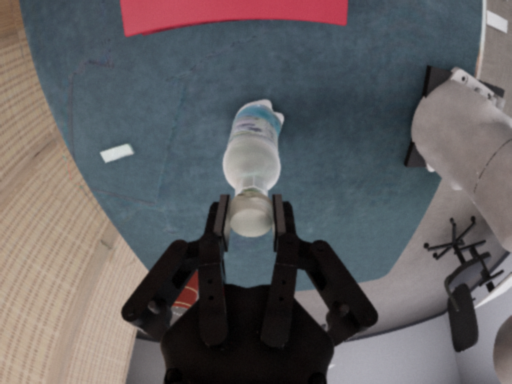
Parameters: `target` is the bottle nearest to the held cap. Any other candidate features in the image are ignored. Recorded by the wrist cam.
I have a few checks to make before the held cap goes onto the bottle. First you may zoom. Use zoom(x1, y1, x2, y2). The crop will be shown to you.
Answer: zoom(200, 170, 300, 270)
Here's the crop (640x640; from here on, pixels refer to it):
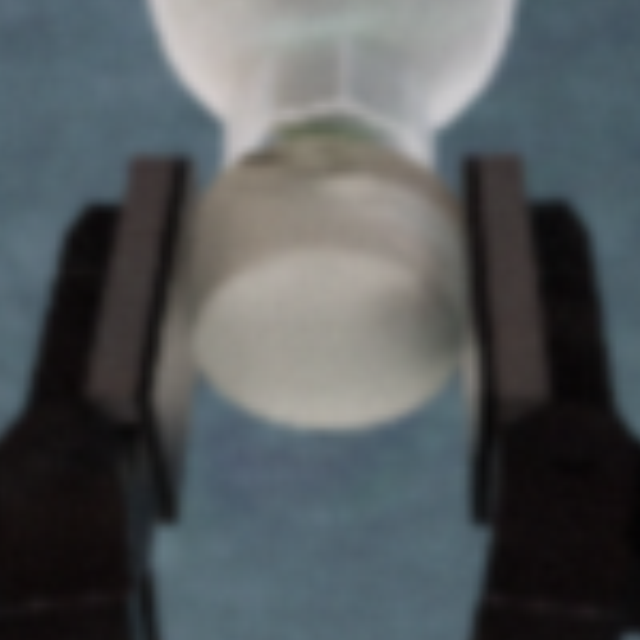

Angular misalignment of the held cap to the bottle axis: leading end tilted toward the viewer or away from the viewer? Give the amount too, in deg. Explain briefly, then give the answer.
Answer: Leading end at (330, 237)
10 mm back along its center line: (327, 301)
If it were straight, that would be at (327, 301)
The difference has a component of 0.6 px away from the viewer
At about 6.07 px/mm, that's 0.6 / 6.07 = 0.1 mm
Its back end leans asin(0.1 / 10) = 1° that way, so its leading end points toward the viewer
So: Toward, 1°

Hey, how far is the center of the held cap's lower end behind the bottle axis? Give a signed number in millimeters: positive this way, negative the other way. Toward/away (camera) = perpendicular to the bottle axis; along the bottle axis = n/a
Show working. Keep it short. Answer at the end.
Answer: Leading end at (330, 237), bottle at (331, 181)
Gap along the axis ≈ 11.8 mm
Pushed straight on, it lands at (332, 169)
Its miss has a component of 11.5 px toward the viewer
Scale that way ≈ 6.02 px/mm
Offset = 11.5 / 6.02 = 1.9 mm
So: -1.9

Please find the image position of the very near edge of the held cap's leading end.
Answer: (334, 136)

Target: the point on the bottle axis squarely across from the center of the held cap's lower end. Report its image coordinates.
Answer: (328, 249)
